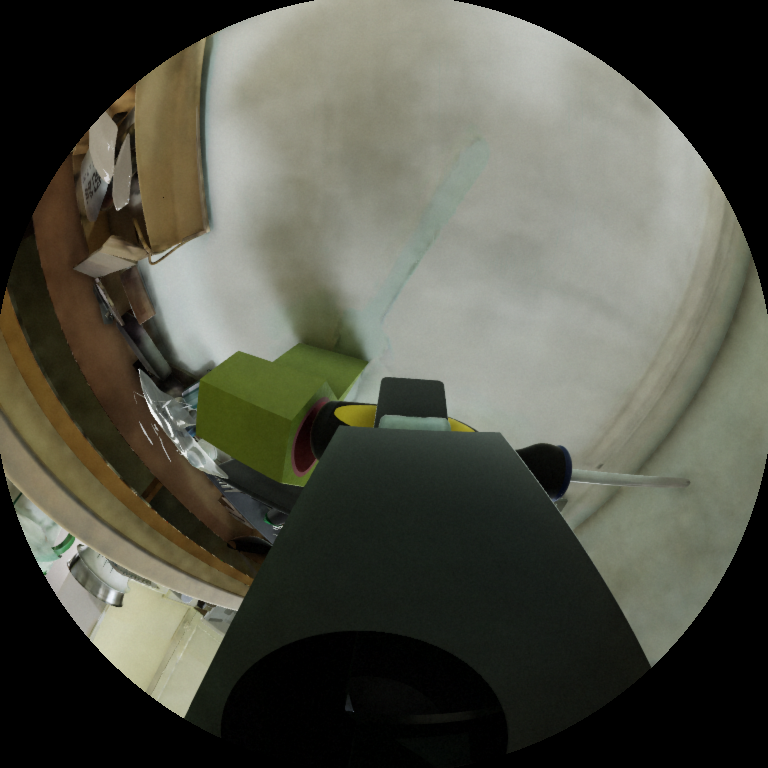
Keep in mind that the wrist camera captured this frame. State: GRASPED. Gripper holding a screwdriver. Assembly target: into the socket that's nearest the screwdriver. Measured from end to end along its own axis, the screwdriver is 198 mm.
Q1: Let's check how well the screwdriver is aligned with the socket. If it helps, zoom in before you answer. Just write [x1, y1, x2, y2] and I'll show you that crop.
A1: [250, 360, 430, 540]
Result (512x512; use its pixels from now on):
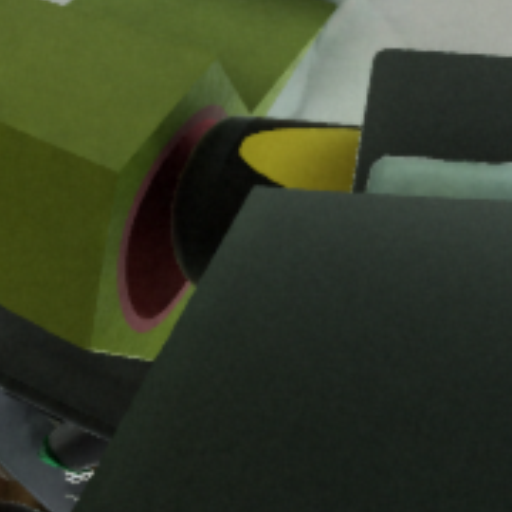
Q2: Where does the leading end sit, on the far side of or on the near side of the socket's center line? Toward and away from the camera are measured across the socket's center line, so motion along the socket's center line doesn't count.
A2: near side
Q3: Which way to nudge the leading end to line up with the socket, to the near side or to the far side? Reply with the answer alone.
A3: far side
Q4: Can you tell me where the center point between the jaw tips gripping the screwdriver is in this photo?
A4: (447, 178)
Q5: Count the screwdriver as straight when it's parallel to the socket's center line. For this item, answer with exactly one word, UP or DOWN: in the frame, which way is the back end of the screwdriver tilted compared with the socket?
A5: UP
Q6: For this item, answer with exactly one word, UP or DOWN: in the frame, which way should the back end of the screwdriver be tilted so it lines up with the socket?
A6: DOWN
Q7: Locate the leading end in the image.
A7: (191, 195)
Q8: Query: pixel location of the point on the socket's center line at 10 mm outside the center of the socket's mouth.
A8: (244, 245)
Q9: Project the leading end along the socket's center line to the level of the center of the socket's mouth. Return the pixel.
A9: (180, 191)
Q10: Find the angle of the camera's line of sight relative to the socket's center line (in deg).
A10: 68.8
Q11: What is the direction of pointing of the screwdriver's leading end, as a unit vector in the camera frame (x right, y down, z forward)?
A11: [-0.97, -0.19, 0.15]
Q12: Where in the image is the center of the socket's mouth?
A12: (180, 220)
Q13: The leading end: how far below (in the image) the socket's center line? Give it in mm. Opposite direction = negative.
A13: -3.8
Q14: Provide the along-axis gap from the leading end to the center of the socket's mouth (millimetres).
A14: 1.6
